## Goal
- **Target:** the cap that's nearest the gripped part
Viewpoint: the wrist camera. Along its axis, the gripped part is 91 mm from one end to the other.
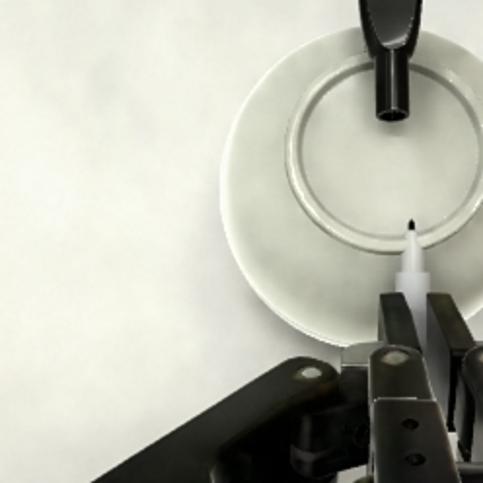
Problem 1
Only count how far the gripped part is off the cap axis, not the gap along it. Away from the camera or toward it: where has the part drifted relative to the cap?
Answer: Away from it
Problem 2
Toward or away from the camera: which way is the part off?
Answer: Away from the camera
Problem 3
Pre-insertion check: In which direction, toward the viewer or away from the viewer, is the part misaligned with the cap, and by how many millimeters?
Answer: Away from the viewer, 7 mm
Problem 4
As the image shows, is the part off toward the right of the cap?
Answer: Yes
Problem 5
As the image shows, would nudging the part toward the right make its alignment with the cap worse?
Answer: Yes
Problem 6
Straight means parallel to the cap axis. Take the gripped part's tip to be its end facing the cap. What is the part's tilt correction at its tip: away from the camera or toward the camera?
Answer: The tip needs 6° away from the camera.
